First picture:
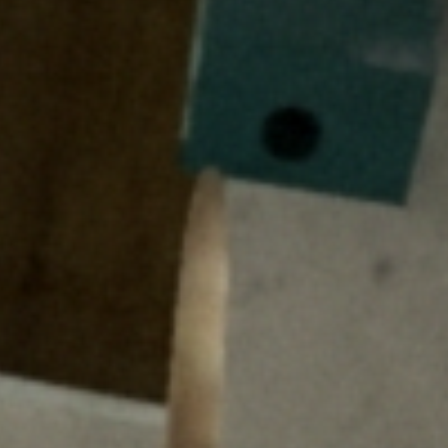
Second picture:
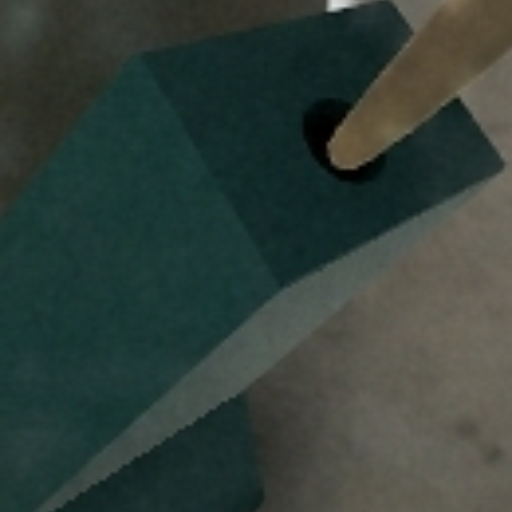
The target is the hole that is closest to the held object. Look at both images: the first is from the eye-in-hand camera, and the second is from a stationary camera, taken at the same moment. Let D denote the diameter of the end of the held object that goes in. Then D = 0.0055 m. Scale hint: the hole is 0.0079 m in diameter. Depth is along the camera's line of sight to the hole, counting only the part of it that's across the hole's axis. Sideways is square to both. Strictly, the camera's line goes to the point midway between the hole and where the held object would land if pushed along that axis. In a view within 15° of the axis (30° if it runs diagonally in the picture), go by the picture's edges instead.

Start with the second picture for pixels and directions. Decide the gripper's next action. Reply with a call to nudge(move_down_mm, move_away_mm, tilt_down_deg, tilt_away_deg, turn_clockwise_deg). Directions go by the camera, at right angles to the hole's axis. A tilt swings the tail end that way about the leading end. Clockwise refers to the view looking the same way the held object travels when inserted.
nudge(-0.7, 10.1, 0, -1, 0)
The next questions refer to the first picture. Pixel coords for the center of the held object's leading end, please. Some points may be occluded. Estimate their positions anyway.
(210, 173)
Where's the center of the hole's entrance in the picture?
(291, 134)
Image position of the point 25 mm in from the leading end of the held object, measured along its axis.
(202, 285)
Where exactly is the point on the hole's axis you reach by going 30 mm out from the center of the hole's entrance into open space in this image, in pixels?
(286, 263)
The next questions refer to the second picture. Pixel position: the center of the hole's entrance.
(345, 139)
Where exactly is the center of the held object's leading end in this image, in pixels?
(338, 158)
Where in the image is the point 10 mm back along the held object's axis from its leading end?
(426, 74)
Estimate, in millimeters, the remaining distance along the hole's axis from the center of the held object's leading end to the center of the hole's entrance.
7.2 mm
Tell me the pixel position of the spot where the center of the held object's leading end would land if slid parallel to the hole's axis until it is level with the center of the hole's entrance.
(282, 212)
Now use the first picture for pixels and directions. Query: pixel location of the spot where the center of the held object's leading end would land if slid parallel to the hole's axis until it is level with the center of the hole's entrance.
(213, 144)
